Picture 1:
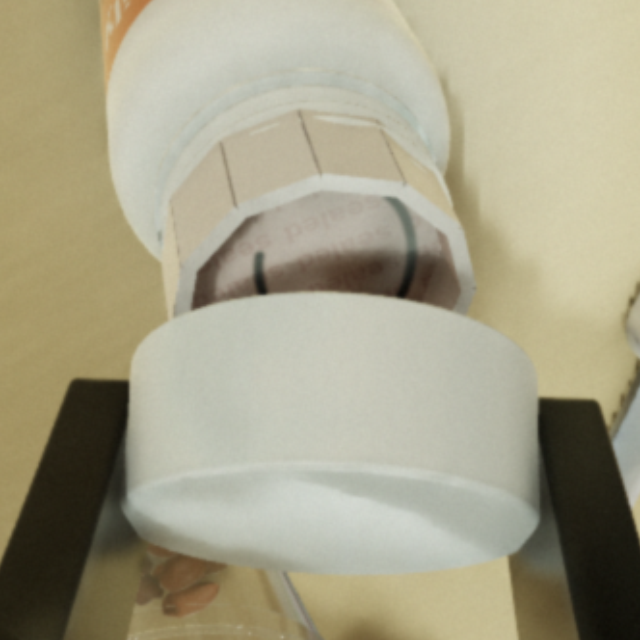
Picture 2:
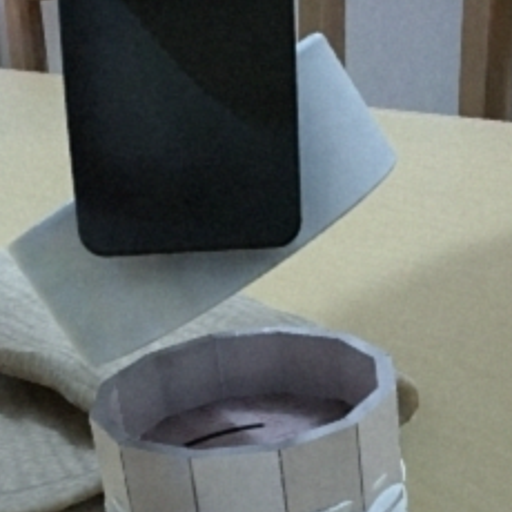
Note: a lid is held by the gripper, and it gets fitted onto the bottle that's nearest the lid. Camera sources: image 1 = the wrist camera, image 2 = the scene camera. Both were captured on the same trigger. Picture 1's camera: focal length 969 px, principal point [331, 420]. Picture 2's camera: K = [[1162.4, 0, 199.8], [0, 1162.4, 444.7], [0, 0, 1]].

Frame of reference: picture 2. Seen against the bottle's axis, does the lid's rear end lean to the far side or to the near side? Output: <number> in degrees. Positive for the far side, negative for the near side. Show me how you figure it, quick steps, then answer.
If it were straight, the lid would be seen about 72° from end-on
It's seen about 83° from end-on
Its rear end leans 83 - 72 = 11° to the far side, so its leading end points to the near side
Answer: 11
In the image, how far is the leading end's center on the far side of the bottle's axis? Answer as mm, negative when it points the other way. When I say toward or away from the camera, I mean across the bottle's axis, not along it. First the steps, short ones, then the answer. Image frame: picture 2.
Picture 2: leading end at [237, 261], bottle at [241, 384]
Picture 1: leading end at [333, 385], bottle at [326, 311]
Let g be the gap along the axis, d the offset away from picture 2's camera, and s the offset to the right in picture 2
s ≈ 1.5 mm
In picture 2 it looks 14.7 mm out along the axis: 0.92 g + 0.4 d = 14.7
In picture 1 it looks -1.6 mm across the axis (right is positive): -0.93 d + 0.36 s = -1.6
Solving: g = 15.0 mm, d = 2.3 mm
Answer: 2.3
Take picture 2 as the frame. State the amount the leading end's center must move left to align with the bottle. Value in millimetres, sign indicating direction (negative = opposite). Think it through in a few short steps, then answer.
Leading end at [237, 261], bottle at [241, 384]
Gap along the axis ≈ 15.0 mm
Pushed straight on, it lands at [252, 375]
Its miss has a component of 12.2 px right
Scale that way ≈ 8.02 px/mm
Offset = 12.2 / 8.02 = 1.5 mm
Answer: 1.5
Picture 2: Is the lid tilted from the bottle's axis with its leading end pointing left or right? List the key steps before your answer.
Leading end at [237, 261]
10 mm back along its center line: [191, 190]
If it were straight, that would be at [226, 178]
The difference has a component of 36.8 px left
At about 8.55 px/mm, that's 36.8 / 8.55 = 4.3 mm
Its rear end leans asin(4.3 / 10) = 25° that way, so its leading end points right
Answer: right
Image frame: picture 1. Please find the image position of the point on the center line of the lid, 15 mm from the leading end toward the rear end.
[328, 516]
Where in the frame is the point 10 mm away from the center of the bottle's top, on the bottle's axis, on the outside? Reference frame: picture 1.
[342, 365]
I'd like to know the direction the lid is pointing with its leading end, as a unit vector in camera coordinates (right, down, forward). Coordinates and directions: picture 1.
[0.04, -0.94, 0.35]
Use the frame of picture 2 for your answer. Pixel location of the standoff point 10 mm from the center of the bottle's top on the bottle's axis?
[230, 308]
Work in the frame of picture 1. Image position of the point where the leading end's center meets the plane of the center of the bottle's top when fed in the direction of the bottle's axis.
[309, 302]
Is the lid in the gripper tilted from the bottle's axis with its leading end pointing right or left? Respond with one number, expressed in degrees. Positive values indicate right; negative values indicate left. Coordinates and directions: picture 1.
17
